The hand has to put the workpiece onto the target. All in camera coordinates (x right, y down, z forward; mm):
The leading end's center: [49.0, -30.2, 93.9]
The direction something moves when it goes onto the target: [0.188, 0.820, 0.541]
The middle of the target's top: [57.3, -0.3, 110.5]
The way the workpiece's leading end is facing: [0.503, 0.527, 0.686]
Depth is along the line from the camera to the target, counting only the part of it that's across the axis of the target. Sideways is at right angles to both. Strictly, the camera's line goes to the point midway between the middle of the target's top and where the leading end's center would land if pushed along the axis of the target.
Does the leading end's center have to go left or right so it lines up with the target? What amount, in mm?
Right, 3 mm

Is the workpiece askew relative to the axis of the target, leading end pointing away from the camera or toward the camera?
Away

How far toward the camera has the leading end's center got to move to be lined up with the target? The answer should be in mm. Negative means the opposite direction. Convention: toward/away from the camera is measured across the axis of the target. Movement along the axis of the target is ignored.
2

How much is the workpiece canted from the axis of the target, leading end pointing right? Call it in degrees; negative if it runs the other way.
10.8
